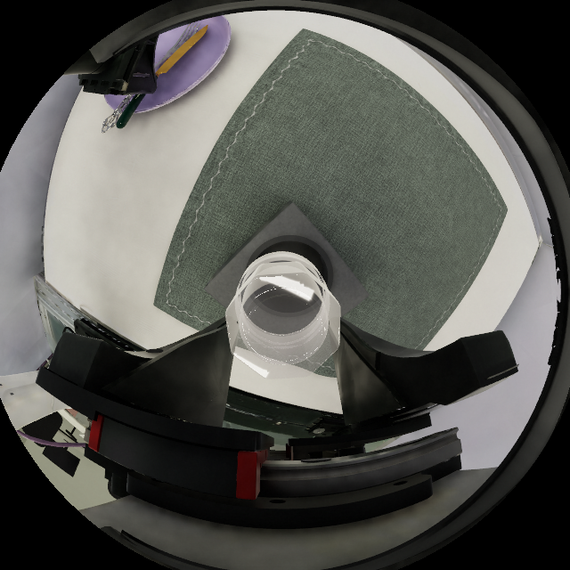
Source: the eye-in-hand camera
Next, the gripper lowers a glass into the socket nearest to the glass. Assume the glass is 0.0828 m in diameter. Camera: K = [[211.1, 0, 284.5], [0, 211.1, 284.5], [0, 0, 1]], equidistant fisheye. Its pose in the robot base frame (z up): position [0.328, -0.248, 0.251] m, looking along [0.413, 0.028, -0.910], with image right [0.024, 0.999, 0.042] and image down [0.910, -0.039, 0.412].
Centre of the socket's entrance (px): (289, 279)
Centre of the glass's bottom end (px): (281, 295)
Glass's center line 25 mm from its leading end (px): (282, 302)
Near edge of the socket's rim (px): (285, 241)
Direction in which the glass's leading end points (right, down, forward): [-0.03, -0.17, 0.99]
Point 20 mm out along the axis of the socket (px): (290, 287)
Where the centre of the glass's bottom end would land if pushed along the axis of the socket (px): (281, 282)
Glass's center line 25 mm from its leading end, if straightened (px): (282, 309)
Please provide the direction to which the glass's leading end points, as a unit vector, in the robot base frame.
[0.25, 0.01, -0.97]
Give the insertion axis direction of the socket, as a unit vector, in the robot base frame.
[0.00, 0.00, -1.00]
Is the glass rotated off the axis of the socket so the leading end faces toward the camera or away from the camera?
Away
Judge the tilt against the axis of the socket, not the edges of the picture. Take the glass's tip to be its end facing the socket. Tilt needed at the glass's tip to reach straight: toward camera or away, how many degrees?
Toward, 14.7°
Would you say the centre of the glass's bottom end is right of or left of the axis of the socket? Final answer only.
Left
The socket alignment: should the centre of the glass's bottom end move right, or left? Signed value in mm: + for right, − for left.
9.4
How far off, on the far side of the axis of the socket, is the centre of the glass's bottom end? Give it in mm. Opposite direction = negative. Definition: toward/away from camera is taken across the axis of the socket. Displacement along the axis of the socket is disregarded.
2.8
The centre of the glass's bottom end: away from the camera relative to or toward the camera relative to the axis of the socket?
Away
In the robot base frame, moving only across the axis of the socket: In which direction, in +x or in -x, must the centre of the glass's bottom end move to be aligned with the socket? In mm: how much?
-x, 3.5 mm
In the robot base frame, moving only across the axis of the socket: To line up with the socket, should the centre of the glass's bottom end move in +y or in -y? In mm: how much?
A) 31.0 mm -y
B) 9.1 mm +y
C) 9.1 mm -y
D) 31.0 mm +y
B
